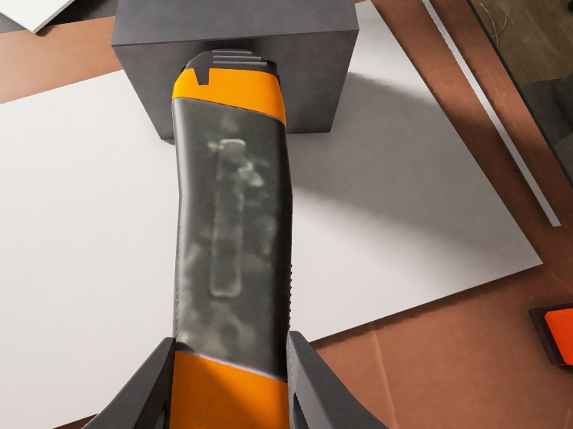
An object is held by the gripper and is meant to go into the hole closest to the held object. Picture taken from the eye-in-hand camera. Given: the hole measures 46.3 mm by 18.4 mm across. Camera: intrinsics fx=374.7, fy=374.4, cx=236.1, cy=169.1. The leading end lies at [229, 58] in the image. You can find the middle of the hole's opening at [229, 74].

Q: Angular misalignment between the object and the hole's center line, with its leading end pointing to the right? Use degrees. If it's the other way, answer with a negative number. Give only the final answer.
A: 0
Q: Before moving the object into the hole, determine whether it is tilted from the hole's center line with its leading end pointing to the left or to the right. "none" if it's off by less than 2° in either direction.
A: none
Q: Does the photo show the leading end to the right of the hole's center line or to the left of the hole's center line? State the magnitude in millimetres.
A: 0.1 mm left
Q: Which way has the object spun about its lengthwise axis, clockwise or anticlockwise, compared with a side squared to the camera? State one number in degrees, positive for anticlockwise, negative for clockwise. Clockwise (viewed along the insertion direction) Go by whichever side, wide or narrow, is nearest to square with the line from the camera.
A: +2
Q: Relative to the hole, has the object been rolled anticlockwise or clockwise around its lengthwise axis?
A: Clockwise
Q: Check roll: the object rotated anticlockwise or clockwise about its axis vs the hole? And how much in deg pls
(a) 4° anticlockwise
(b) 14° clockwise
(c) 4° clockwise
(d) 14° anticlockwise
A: c
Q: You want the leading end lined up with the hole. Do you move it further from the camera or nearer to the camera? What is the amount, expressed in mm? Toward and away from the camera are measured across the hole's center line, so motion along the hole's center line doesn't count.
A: 12.9 mm further
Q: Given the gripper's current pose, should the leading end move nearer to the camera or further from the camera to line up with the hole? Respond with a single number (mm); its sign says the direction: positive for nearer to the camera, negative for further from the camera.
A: -12.9
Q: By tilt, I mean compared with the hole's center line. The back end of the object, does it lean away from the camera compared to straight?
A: No
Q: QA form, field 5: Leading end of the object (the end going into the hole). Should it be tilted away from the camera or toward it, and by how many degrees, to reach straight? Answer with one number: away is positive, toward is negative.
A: -5°
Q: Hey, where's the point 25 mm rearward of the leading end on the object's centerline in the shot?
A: [228, 102]
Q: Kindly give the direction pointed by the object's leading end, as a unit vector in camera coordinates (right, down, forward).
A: [0.00, -0.86, 0.50]
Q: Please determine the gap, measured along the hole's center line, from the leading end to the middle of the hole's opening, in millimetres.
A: 2.0
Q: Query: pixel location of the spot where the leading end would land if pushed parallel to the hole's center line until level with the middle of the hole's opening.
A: [229, 55]
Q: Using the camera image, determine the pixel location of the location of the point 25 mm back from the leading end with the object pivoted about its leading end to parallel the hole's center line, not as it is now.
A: [229, 105]
